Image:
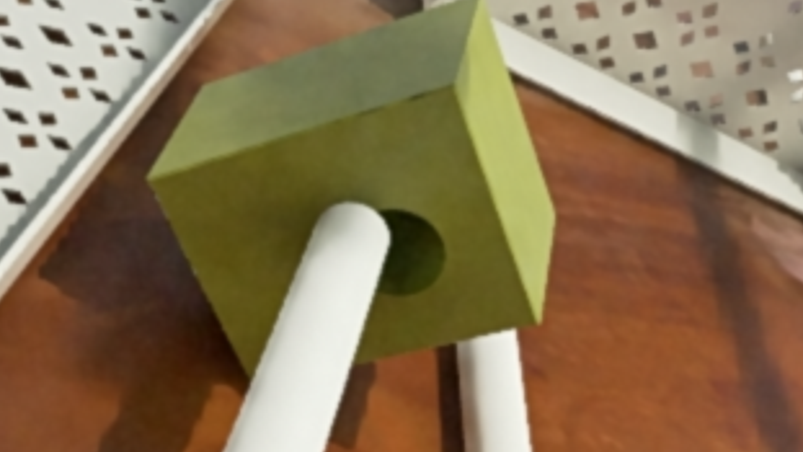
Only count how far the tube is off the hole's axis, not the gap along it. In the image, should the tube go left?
No
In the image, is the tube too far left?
Yes
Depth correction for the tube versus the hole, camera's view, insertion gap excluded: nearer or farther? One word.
farther
